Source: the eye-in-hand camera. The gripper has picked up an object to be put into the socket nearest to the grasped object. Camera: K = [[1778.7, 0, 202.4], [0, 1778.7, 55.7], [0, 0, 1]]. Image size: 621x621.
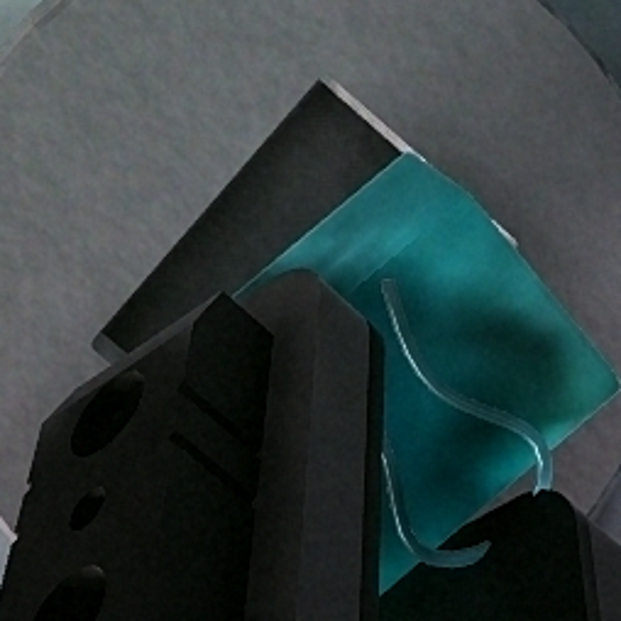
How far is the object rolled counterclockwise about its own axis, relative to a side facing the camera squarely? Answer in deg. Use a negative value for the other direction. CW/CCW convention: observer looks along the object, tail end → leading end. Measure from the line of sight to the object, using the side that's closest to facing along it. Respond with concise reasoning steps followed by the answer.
Across its leading end, its midline runs from [211, 445] to [467, 229]
Square to the camera, that would run from [216, 450] to [463, 224]
So it's rolled about 3° clockwise
Answer: -3
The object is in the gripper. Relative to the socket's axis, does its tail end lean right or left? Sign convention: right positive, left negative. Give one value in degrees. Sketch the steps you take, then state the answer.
Leading end at [340, 337]
20 mm back along its center line: [423, 429]
If it were straight, that would be at [392, 396]
The difference has a component of 32.9 px right
At about 13.48 px/mm, that's 32.9 / 13.48 = 2.4 mm
Its tail end leans asin(2.4 / 20) = 7° that way, so its leading end points left
Answer: 7
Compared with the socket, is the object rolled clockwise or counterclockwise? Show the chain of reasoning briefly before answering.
Across its leading end, its midline runs from [211, 445] to [467, 229]
Matched to the socket, that would run from [230, 463] to [450, 211]
So it's rolled about 10° clockwise
Answer: clockwise
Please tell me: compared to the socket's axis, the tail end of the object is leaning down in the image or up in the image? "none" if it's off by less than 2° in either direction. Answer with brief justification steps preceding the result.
Leading end at [340, 337]
20 mm back along its center line: [423, 429]
If it were straight, that would be at [392, 396]
The difference has a component of 35.3 px down in the image
At about 13.55 px/mm, that's 35.3 / 13.55 = 2.6 mm
Its tail end leans asin(2.6 / 20) = 7° that way, so its leading end points up in the image
Answer: down
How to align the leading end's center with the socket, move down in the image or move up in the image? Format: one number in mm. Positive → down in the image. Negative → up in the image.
-1.8
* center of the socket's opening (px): [306, 294]
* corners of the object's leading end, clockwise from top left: [140, 363], [402, 144], [530, 312], [279, 524]
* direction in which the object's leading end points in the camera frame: [-0.23, -0.19, 0.95]
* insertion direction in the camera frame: [-0.11, -0.06, 0.99]
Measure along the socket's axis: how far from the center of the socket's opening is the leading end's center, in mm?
Can't tell exactly when looking along the axis: about 0 to 15 mm. A look from the side would settle it.
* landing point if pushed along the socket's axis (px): [320, 314]
